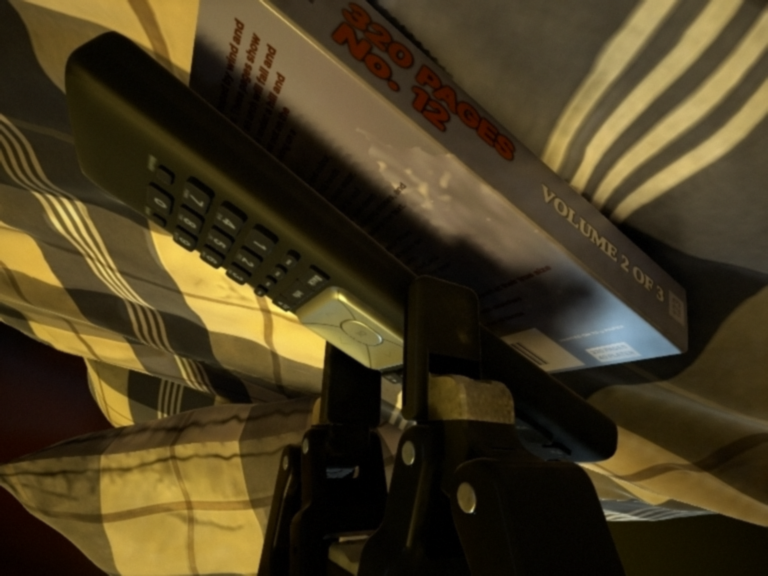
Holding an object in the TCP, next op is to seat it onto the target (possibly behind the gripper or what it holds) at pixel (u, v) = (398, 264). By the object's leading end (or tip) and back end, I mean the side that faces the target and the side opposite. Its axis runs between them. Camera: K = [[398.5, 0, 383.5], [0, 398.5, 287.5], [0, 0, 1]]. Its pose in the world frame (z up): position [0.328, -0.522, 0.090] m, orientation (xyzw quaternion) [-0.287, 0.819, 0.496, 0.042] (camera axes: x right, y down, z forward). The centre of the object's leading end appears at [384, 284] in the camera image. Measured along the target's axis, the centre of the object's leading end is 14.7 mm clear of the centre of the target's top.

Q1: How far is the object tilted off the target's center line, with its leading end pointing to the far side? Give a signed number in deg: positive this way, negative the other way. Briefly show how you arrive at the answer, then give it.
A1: If it were straight, the object would be seen about 59° from end-on
It's seen about 59° from end-on
Its back end leans 59 - 59 = 0°
=> 0

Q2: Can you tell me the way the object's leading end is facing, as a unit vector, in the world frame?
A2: [-0.03, 0.00, -1.00]

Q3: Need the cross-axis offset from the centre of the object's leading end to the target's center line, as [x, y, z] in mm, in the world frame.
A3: [-3.4, 6.7, 0.0]

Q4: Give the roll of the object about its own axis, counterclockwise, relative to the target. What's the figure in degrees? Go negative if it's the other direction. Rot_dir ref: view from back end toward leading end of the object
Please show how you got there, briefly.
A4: Across its leading end, its midline runs from [126, 92] to [558, 413]
Matched to the target, that would run from [126, 100] to [565, 413]
So it's rolled about 2° clockwise
=> -2

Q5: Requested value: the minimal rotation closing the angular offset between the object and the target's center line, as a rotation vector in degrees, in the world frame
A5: [0, -2, 0]

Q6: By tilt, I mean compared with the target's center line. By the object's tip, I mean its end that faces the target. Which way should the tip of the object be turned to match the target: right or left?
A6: Left

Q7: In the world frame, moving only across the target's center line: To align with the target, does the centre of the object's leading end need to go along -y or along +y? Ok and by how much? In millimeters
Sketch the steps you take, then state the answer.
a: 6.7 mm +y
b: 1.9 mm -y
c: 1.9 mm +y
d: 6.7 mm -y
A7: Move right ≈ 1.6 mm, along [-0.97, -0.26, 0.00]
Move to the far side ≈ 7.3 mm, along [-0.26, 0.97, 0.00]
y: 1.6 × -0.26 + 7.3 × 0.97 = 6.7 mm
=> a

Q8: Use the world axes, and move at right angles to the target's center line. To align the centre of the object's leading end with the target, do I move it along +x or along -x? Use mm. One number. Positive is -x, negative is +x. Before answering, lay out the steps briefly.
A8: Move right ≈ 1.6 mm, along [-0.97, -0.26, 0.00]
Move to the far side ≈ 7.3 mm, along [-0.26, 0.97, 0.00]
x: 1.6 × -0.97 + 7.3 × -0.26 = -3.4 mm
=> 3.4

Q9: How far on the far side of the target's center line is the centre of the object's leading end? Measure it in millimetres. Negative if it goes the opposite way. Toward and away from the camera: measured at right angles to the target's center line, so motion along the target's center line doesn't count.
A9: -7.3
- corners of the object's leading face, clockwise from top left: [125, 33], [606, 412], [520, 415], [126, 135]
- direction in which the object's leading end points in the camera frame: [0.38, -0.77, 0.52]
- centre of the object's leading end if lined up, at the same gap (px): [384, 296]
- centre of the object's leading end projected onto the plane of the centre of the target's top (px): [399, 252]
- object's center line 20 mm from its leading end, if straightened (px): [362, 334]
